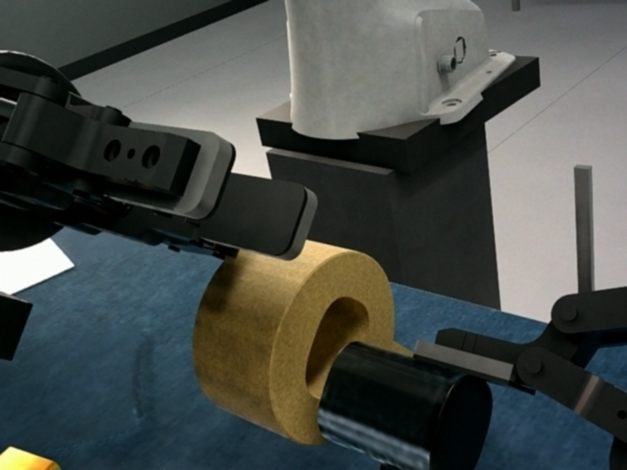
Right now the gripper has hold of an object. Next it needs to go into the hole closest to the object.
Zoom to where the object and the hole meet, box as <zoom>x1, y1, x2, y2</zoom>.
<zoom>180, 130, 520, 470</zoom>
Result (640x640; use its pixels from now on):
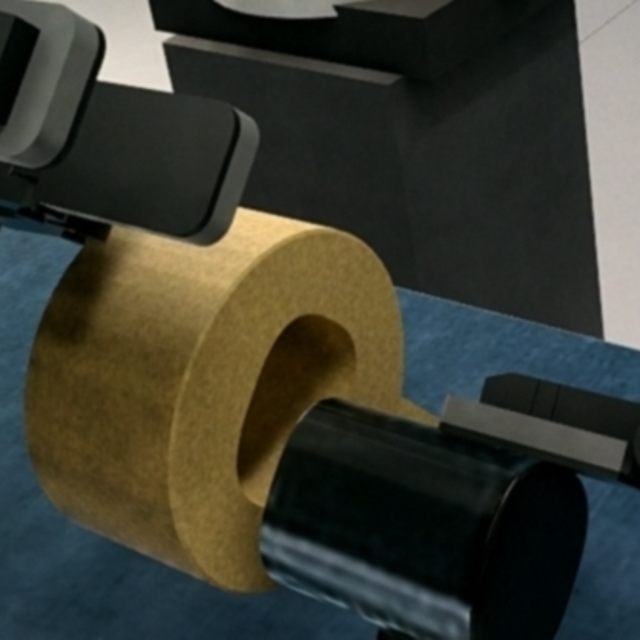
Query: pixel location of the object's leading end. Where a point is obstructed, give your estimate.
[322, 493]
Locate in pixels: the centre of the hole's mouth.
[299, 412]
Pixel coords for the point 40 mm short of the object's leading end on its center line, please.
[489, 553]
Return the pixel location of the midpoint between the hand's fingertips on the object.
[457, 543]
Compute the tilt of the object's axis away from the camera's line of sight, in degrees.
51.0°
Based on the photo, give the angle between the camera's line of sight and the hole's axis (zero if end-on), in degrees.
55.1°
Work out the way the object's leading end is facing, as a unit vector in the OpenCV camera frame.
[-0.70, -0.12, 0.70]
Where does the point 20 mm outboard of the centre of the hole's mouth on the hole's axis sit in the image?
[380, 439]
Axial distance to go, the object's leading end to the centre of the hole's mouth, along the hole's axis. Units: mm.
10.5 mm
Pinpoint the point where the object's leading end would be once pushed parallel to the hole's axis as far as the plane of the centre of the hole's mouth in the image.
[281, 478]
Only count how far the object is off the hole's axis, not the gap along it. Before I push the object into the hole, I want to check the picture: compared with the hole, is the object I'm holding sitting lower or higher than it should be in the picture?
lower
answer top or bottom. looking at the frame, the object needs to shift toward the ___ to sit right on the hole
top
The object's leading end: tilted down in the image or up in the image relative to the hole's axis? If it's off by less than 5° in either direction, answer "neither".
neither
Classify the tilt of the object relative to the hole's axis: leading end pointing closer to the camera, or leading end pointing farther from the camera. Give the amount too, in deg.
farther, 5.9°
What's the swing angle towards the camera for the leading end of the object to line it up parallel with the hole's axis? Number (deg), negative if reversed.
5.9
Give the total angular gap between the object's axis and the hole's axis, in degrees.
6.0°
